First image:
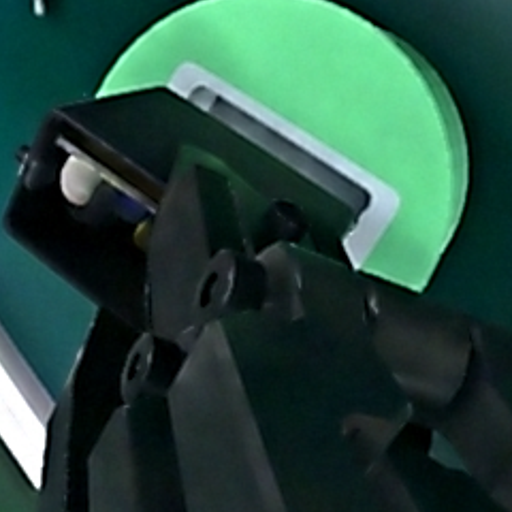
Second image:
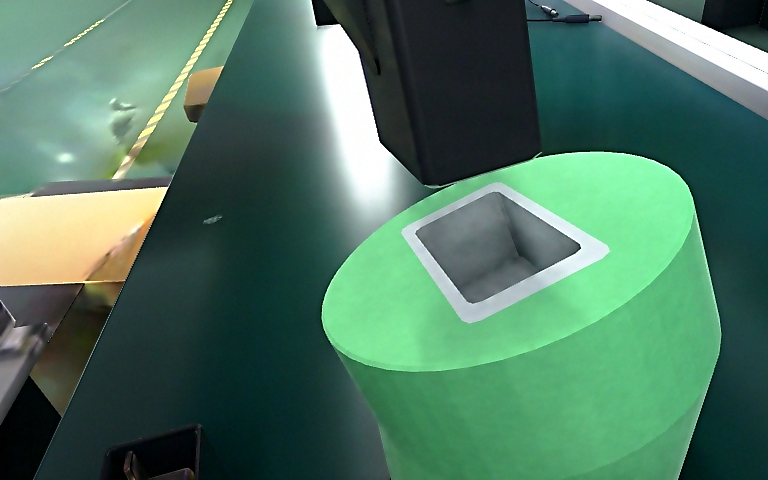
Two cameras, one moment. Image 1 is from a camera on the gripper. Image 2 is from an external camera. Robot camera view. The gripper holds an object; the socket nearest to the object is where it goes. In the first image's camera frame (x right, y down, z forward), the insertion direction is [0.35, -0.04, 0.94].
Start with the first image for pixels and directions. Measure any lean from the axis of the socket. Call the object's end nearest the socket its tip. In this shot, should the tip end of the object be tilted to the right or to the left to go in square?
It should be tilted to the left.
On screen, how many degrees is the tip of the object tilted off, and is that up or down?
8.3°, up
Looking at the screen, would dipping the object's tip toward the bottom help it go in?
Yes
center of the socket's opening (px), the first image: (254, 185)
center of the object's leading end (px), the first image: (228, 195)
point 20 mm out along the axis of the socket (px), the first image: (234, 192)
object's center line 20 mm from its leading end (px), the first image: (188, 220)
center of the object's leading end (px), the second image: (449, 150)
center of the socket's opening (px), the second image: (485, 238)
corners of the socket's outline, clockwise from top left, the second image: (413, 231), (495, 189), (586, 248), (471, 306)
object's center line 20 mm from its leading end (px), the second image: (434, 67)
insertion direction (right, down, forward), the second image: [0.41, 0.83, 0.38]
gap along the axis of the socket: 25.5 mm
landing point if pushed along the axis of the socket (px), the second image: (485, 238)
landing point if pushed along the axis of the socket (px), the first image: (254, 186)
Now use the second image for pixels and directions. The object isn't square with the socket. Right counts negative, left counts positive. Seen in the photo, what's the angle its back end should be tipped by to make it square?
10.9°
